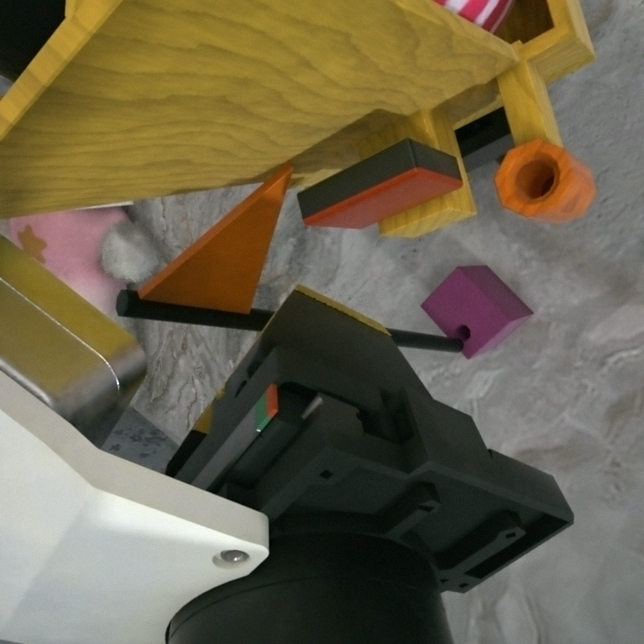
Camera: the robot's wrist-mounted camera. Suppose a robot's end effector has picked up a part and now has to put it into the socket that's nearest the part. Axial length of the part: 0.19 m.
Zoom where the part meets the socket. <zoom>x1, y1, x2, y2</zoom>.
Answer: <zoom>400, 280, 500, 380</zoom>
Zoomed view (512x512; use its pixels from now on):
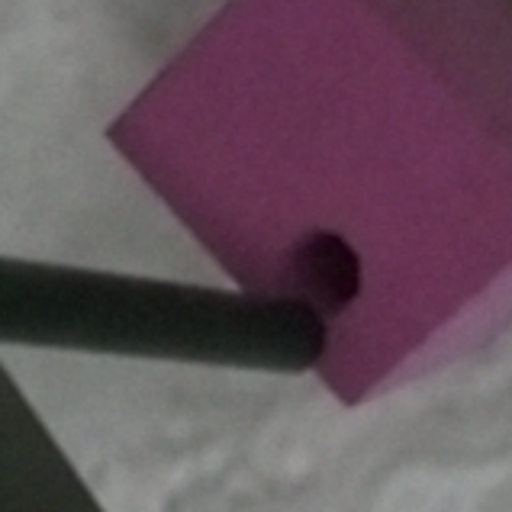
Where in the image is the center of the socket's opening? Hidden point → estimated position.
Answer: (318, 273)
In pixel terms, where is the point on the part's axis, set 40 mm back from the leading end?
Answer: (91, 311)
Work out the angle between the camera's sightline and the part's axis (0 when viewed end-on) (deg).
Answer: 30°
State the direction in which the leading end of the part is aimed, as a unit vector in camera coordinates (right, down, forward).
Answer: [0.70, 0.10, 0.71]
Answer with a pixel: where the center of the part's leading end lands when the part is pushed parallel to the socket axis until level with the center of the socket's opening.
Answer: (304, 336)
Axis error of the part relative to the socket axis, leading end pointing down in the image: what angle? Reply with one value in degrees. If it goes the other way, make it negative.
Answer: 14
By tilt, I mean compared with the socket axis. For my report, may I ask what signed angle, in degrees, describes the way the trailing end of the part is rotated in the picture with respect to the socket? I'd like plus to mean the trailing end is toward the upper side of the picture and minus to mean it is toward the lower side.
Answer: +14°
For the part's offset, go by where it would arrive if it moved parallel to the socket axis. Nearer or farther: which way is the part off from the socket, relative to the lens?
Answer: Farther
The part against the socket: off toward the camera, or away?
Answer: away
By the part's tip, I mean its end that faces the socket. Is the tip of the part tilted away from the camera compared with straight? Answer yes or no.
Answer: no
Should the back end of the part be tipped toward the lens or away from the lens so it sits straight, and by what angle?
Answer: Toward the lens, 4°
